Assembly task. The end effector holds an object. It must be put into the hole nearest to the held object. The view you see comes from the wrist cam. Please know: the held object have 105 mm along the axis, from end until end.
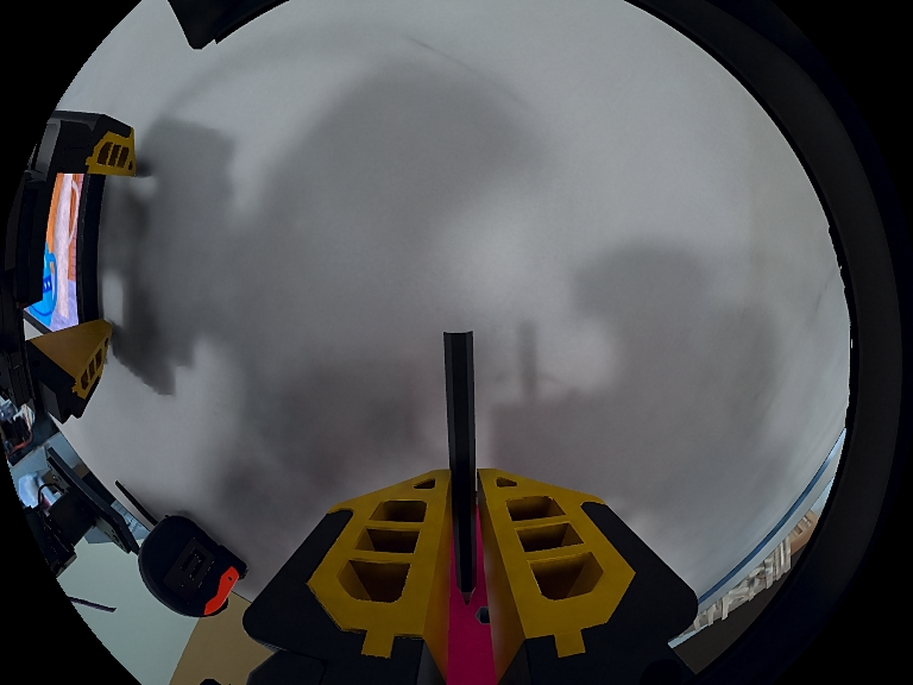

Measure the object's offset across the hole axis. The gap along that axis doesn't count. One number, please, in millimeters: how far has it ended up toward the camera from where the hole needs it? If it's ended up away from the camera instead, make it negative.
-2.7 mm
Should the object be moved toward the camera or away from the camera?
toward the camera
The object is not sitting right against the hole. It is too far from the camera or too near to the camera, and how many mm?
Too far from the camera, by 2.7 mm.
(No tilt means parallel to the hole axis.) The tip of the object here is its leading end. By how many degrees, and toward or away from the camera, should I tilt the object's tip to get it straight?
9 degrees, away from the camera.
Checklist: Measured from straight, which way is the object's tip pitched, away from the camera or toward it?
The tip is pitched 9° toward the camera.
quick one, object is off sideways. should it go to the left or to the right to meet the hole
to the right
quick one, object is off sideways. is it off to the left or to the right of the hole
to the left
